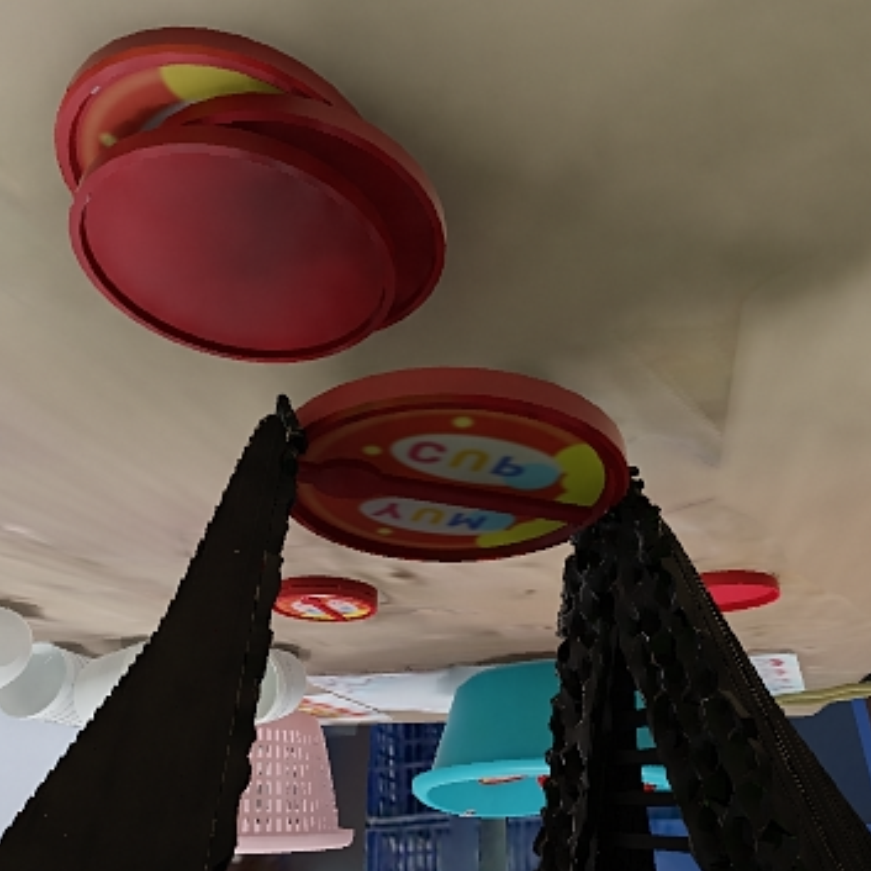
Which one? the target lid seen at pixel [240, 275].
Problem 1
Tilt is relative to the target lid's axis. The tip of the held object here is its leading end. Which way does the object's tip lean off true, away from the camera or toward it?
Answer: Away
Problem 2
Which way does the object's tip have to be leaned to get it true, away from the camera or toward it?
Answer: Toward
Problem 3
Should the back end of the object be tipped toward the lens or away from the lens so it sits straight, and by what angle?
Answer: Away from the lens, 3°
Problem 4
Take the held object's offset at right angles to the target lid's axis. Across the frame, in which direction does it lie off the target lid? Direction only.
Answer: right
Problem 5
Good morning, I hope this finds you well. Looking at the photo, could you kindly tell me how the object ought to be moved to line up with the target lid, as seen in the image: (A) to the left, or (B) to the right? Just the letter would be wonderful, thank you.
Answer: A
